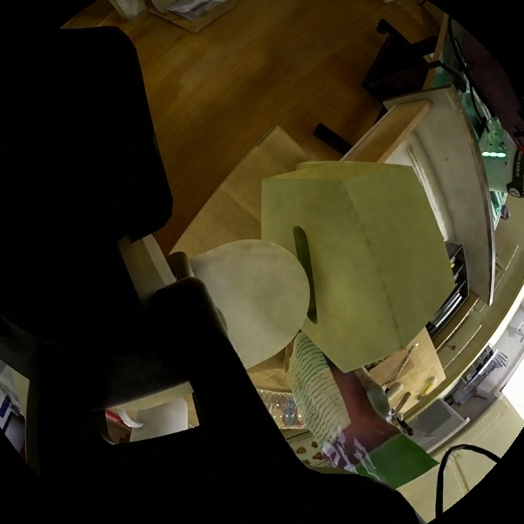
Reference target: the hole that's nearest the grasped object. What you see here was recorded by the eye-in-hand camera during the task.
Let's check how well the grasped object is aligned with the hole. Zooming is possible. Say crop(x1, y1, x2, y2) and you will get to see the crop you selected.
crop(160, 170, 370, 380)
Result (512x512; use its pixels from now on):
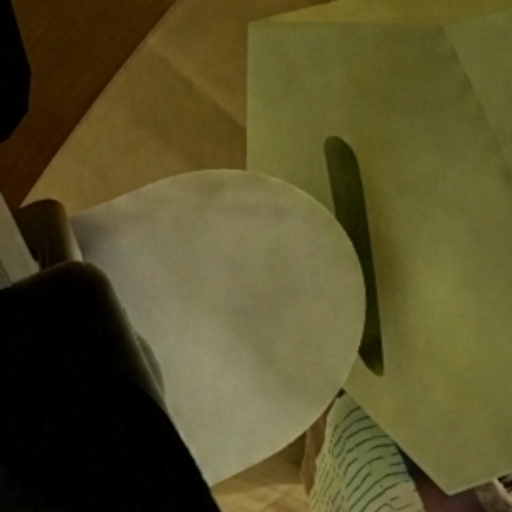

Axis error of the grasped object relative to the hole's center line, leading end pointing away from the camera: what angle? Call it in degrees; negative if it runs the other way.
1

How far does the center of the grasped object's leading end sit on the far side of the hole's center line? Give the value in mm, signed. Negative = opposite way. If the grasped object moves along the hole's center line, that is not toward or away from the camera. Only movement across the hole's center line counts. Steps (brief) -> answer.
Leading end at [357, 271], hole at [358, 271]
Gap along the axis ≈ 5.2 mm
Pushed straight in, it lands at [383, 258]
Its miss has a component of 27.7 px toward the camera
Scale that way ≈ 2.58 px/mm
Offset = 27.7 / 2.58 = 10.7 mm
So: -10.7

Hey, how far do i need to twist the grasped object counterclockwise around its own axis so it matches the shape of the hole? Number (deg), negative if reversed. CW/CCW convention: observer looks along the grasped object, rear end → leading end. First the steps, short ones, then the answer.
Across its leading end, its midline runs from [348, 224] to [365, 313]
Matched to the hole, that would run from [350, 225] to [363, 312]
So it's rolled about 4° counterclockwise
So: -4

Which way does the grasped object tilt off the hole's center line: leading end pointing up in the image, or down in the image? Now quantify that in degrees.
Up, 1°

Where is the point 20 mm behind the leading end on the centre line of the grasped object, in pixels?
[246, 327]

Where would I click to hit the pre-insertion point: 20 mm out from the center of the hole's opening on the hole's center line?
[261, 318]

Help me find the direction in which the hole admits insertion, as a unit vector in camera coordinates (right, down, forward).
[0.88, -0.37, 0.28]

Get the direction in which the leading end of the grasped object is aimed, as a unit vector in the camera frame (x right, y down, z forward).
[0.88, -0.39, 0.29]

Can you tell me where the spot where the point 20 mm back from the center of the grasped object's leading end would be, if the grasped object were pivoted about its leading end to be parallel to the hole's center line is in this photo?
[245, 325]
